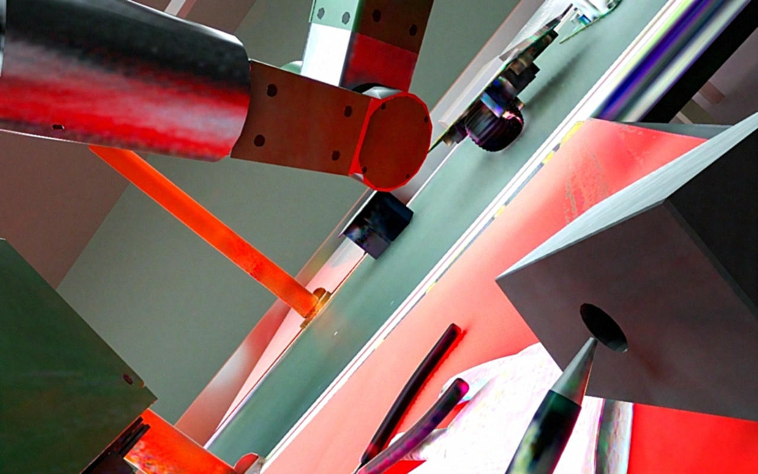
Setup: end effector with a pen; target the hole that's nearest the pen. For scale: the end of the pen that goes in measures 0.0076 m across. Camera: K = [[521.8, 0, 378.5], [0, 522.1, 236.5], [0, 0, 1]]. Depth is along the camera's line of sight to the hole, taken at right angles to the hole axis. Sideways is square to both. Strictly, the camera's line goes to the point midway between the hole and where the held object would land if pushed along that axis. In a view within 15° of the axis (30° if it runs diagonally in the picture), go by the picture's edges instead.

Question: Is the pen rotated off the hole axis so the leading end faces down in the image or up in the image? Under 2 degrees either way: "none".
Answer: up

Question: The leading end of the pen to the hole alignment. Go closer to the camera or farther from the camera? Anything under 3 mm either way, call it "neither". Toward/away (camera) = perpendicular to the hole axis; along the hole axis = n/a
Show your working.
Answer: Leading end at [594, 339], hole at [602, 327]
Gap along the axis ≈ 4.1 mm
Pushed straight in, it lands at [608, 328]
Its miss has a component of 3.5 px closer to the camera
Scale that way ≈ 1.96 px/mm
Offset = 3.5 / 1.96 = 1.8 mm
So: neither

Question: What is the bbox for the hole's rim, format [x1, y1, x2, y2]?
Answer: [579, 303, 628, 352]

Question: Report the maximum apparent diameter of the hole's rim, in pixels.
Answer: 63

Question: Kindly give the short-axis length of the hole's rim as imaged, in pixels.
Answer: 25

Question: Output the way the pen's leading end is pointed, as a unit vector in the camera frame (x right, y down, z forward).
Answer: [0.50, -0.85, 0.16]

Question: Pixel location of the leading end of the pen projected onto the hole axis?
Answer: [589, 338]

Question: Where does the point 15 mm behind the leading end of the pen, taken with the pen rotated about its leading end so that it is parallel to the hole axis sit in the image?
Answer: [541, 381]
